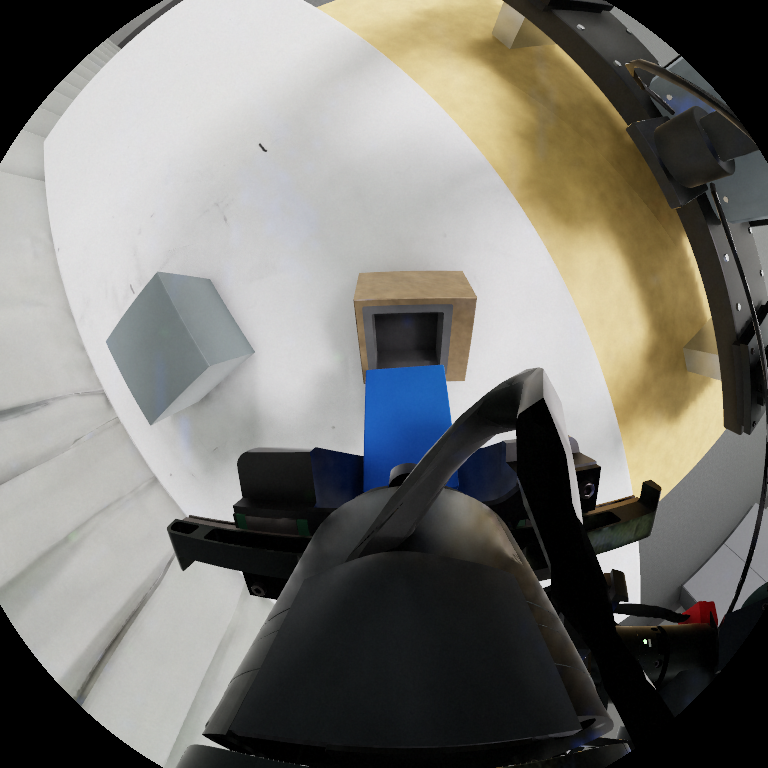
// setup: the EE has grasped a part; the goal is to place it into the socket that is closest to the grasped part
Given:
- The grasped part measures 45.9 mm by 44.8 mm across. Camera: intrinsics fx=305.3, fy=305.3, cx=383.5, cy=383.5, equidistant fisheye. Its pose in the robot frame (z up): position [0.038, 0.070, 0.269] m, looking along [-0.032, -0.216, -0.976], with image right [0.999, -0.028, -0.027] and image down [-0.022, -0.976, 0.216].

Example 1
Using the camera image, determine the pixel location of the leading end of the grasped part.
(406, 388)
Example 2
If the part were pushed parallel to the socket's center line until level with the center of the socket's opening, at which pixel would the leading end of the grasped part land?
(404, 359)
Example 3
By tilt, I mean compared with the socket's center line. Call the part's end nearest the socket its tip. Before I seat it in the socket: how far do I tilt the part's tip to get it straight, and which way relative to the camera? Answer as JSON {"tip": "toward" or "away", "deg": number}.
{"tip": "away", "deg": 14}
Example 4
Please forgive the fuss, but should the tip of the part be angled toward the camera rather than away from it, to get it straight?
No
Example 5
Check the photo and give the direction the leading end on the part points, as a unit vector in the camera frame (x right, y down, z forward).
[-0.01, -0.83, 0.55]
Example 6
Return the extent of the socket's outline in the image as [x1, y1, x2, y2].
[371, 312, 444, 370]
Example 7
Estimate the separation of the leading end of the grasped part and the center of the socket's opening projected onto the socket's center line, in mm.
29
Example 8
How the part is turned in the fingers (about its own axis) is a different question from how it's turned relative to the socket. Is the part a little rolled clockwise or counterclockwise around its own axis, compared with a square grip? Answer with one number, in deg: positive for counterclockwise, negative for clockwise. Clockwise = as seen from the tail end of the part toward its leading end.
1
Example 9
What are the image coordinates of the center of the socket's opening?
(408, 343)
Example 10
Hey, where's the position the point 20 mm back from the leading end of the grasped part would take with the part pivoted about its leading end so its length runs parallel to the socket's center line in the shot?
(408, 412)
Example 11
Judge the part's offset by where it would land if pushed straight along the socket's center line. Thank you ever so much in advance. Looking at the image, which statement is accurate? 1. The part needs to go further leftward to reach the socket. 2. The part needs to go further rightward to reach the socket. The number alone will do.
2
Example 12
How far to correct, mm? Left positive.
-3 mm
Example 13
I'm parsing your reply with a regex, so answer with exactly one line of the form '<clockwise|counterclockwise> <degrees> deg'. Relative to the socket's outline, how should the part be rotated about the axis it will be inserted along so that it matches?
clockwise 4 deg
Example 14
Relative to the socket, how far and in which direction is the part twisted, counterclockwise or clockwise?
It's twisted 4° counterclockwise.
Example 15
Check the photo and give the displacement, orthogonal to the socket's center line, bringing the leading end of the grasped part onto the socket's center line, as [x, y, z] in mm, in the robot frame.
[2.2, 12.1, 7.1]
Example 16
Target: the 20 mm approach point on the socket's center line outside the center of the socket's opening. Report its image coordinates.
(409, 361)
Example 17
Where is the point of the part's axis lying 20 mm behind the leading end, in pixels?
(408, 416)
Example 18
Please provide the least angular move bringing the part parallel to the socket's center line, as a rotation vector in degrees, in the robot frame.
[-14, 0, 0]
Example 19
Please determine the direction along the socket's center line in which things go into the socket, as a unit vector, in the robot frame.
[0.00, 0.50, -0.86]
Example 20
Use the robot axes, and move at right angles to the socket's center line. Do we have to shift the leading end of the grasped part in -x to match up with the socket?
no
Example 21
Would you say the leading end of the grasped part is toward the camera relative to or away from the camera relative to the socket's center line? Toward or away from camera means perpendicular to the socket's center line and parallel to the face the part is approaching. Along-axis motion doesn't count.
away
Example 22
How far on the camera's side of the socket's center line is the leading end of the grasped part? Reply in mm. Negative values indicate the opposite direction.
-14
